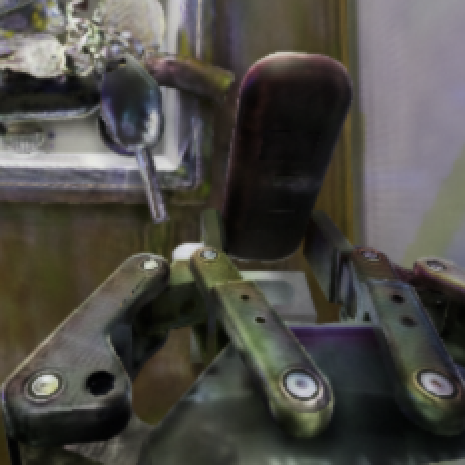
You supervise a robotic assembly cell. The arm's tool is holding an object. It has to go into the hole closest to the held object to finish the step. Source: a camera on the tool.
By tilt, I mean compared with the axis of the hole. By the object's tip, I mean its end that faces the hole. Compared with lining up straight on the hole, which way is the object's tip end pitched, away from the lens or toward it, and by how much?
Away from the lens, 8°

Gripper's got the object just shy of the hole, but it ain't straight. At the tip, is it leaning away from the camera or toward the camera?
Away

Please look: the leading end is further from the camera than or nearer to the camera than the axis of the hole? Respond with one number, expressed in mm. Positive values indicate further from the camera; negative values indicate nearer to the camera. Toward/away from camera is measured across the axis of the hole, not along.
+3.3

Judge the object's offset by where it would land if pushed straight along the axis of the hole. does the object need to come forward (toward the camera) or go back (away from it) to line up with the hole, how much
forward, 3.3 mm

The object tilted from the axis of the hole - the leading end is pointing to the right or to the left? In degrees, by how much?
2 deg left

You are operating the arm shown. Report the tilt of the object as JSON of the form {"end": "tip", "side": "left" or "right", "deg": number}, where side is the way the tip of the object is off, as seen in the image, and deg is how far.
{"end": "tip", "side": "left", "deg": 2}
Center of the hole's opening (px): (255, 291)
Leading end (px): (256, 254)
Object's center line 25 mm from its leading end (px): (265, 218)
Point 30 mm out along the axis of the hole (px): (264, 246)
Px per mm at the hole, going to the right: 2.1
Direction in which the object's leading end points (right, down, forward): [-0.06, 0.73, 0.68]
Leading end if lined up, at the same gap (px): (261, 260)
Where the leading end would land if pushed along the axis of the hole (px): (251, 284)
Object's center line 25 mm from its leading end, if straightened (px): (263, 212)
